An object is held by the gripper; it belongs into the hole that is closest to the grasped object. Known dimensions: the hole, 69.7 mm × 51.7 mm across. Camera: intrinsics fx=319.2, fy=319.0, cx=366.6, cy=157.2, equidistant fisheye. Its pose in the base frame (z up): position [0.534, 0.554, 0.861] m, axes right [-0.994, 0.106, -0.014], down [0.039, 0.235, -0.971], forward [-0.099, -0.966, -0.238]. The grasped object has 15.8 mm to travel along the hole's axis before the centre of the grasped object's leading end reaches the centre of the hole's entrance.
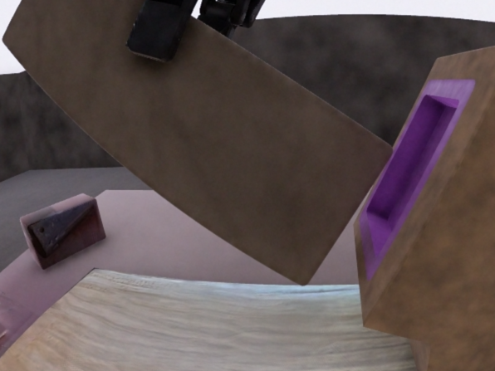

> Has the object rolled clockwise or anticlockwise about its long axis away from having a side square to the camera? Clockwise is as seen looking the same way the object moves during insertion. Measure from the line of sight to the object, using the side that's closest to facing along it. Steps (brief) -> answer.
Across its leading end, its midline runs from [306, 267] to [382, 148]
Square to the camera, that would run from [306, 270] to [380, 149]
So it's rolled about 7° clockwise
=> clockwise
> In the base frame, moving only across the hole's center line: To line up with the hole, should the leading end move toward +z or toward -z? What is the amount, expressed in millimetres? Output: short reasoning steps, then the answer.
Move toward the bottom of the picture ≈ -29.2 mm, along [0.44, 0.25, -0.86]
Move further from the camera ≈ -9.0 mm, along [0.09, -0.97, -0.23]
z: -29.2 × -0.86 + -9.0 × -0.23 = 27.2 mm
=> +z, 27.2 mm
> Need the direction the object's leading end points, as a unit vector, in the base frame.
[-0.81, 0.05, -0.58]
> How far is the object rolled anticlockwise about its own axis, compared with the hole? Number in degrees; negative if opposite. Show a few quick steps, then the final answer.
Across its leading end, its midline runs from [306, 267] to [382, 148]
Matched to the hole, that would run from [307, 260] to [385, 150]
So it's rolled about 12° anticlockwise
=> +12
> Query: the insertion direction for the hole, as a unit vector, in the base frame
[-0.89, 0.03, -0.45]
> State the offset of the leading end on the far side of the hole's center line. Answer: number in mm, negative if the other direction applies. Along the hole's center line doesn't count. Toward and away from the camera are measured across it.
+9.0
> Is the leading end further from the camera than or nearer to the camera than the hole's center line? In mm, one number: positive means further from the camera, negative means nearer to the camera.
+9.0
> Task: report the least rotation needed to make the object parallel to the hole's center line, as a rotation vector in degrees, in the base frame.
[0, 9, 1]
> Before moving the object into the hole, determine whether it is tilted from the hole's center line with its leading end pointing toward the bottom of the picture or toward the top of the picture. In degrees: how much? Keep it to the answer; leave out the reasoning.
down, 9°
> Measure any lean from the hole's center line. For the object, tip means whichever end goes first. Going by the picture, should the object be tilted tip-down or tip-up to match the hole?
tip-up
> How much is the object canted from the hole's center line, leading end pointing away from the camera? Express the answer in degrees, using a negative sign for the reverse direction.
+1
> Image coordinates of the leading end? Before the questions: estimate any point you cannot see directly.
[343, 209]
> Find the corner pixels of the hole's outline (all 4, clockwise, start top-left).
[424, 94], [461, 100], [375, 259], [366, 210]
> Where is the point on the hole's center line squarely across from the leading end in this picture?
[373, 151]
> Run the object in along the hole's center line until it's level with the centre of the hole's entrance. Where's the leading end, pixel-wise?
[374, 222]
